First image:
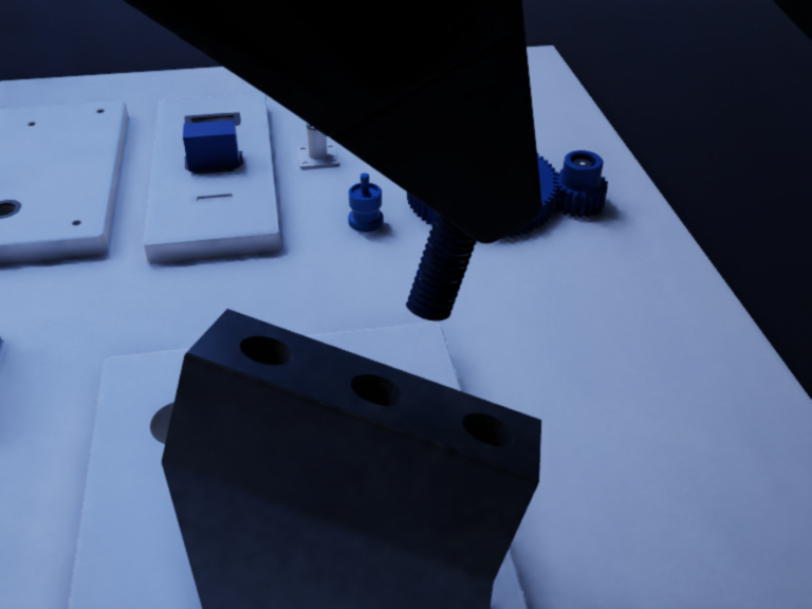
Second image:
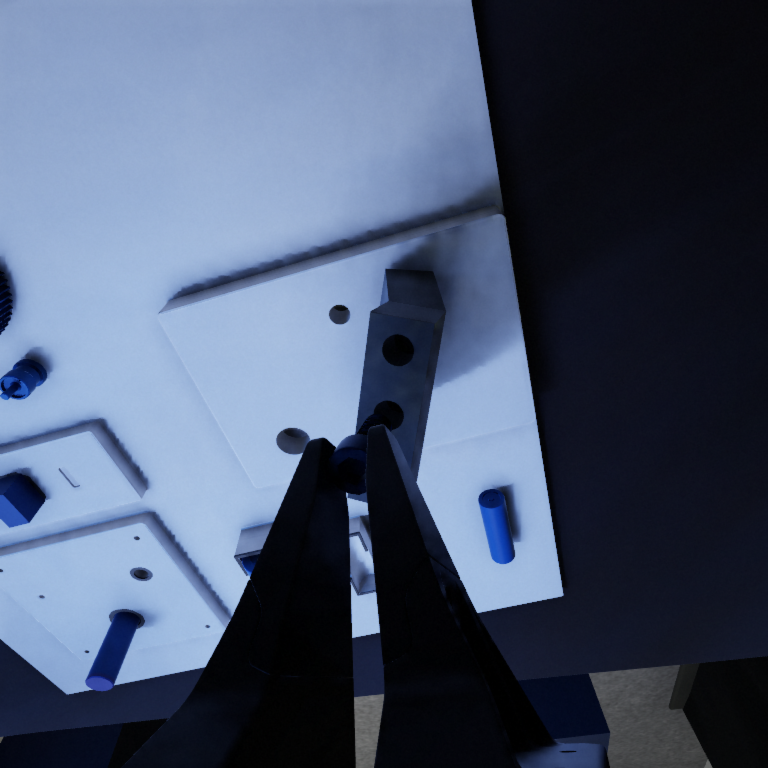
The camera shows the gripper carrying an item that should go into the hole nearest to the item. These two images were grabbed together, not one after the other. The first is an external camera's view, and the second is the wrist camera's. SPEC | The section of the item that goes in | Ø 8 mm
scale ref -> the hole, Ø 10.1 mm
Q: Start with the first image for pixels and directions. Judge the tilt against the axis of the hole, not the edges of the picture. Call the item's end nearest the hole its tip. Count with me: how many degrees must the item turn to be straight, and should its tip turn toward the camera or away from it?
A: 3 degrees, toward the camera.

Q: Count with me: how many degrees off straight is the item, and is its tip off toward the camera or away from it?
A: 3 degrees, away from the camera.

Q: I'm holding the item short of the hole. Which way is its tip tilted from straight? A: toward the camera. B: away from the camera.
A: B

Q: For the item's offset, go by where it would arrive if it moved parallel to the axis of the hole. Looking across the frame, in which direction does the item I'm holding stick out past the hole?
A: To the right.

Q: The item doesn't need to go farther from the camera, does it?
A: Yes, it does.
